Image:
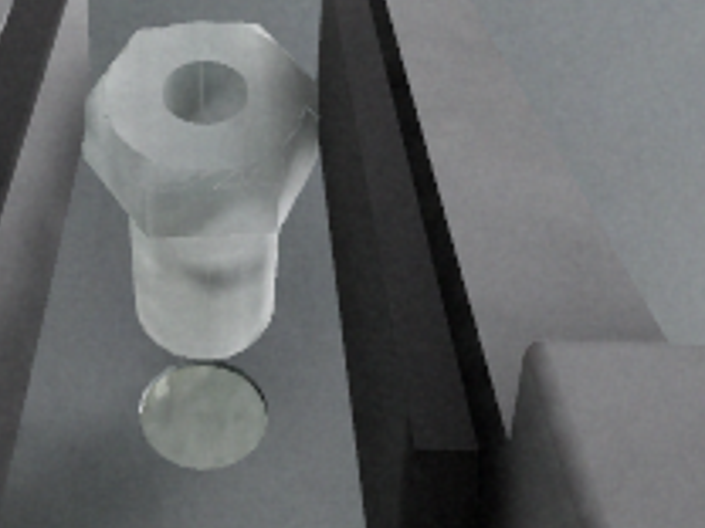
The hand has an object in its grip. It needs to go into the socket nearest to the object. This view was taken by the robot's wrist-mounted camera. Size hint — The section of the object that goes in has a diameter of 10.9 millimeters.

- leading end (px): (204, 304)
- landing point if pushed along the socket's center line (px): (203, 414)
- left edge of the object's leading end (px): (136, 303)
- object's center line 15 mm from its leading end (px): (204, 187)
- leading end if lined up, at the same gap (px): (204, 302)
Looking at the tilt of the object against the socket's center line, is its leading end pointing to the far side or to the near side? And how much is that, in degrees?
6 deg to the far side
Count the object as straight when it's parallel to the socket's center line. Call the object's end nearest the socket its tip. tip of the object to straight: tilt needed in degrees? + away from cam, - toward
-6°
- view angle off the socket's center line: 34 deg
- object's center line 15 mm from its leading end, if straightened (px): (204, 172)
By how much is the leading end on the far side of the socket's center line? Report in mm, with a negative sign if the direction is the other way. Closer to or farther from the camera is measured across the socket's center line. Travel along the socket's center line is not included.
-0.2
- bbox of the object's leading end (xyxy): [136, 248, 272, 364]
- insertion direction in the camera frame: [0.02, 0.77, 0.64]
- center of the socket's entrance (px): (203, 412)
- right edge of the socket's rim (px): (268, 413)
